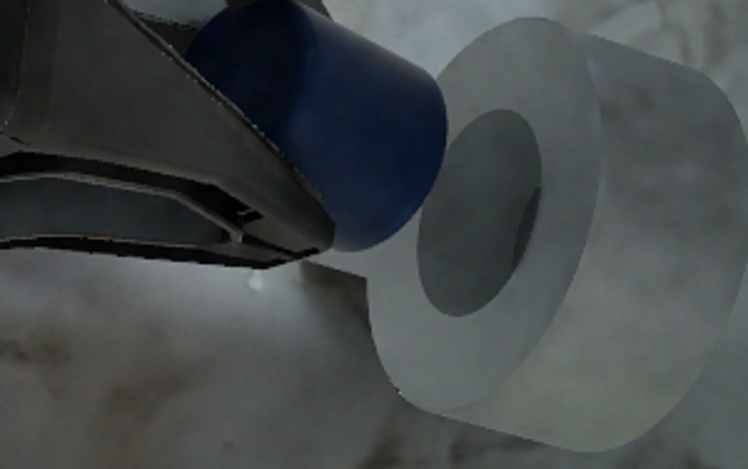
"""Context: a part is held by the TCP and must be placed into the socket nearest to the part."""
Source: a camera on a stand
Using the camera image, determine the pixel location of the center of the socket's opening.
(477, 212)
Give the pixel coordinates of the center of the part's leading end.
(371, 156)
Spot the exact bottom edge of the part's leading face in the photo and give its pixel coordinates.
(332, 251)
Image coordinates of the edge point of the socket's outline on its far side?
(425, 195)
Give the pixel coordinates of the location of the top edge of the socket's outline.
(509, 109)
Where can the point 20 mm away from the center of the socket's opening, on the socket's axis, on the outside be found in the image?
(345, 171)
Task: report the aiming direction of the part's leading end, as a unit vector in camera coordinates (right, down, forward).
[0.74, 0.34, 0.58]
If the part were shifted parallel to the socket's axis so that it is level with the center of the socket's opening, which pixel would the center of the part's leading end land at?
(465, 185)
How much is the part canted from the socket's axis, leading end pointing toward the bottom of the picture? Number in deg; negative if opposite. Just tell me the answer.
7
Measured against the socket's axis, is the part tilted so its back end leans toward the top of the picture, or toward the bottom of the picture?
up
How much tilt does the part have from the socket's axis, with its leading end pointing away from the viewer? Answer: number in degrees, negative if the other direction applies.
13
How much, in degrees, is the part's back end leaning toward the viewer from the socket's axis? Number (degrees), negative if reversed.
13
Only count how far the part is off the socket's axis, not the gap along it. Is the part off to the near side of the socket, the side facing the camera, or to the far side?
far
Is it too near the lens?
No
